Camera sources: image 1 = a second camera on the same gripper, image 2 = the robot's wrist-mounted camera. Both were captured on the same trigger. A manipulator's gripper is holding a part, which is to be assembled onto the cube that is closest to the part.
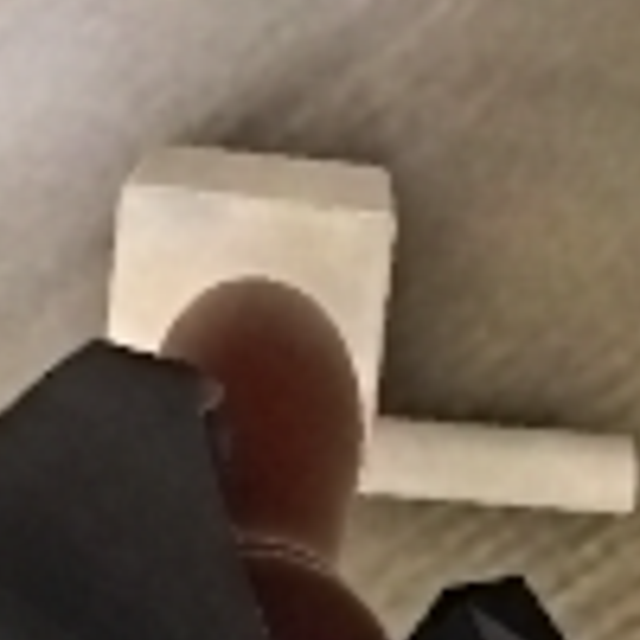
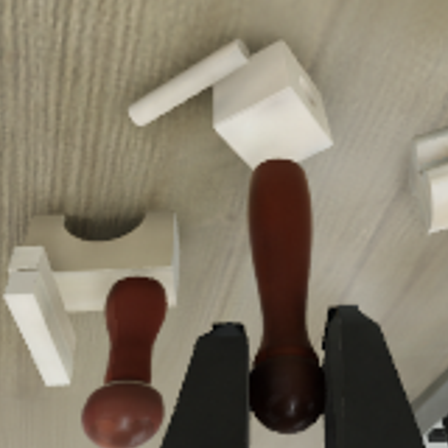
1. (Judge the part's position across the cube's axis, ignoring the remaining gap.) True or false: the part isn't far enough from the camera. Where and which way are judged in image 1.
True
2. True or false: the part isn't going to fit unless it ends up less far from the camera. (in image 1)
False
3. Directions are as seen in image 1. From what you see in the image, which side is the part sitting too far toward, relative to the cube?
The right
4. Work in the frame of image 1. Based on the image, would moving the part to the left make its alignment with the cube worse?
No
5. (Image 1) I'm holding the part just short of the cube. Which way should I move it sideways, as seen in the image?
Left.
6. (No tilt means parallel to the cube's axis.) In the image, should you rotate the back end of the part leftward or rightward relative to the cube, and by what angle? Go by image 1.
Leftward, 4°
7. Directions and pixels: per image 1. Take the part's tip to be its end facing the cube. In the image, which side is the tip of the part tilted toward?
Left
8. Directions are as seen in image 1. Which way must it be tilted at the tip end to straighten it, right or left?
right
